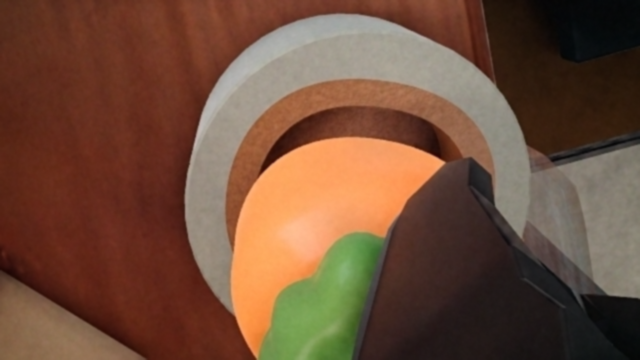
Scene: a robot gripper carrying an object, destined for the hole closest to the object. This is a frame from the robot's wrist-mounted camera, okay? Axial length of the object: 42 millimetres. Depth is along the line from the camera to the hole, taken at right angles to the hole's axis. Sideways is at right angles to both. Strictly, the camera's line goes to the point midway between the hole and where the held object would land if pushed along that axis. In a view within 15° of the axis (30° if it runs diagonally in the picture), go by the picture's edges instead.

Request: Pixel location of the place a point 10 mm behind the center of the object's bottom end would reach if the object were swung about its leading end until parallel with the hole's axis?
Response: (371,277)
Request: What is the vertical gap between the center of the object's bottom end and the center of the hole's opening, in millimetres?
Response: 23.7 mm
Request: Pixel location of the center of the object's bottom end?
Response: (359,248)
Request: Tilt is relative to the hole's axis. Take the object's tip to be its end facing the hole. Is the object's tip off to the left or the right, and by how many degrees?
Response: The right, 5°
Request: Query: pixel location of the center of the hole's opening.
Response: (362,207)
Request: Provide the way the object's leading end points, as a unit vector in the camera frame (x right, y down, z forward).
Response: [-0.02, -0.32, 0.95]
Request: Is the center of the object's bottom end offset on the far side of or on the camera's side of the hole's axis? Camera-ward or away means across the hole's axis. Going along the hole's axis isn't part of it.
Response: camera's side
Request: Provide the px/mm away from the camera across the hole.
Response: 4.8
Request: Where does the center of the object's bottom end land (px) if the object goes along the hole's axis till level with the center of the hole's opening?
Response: (338,197)
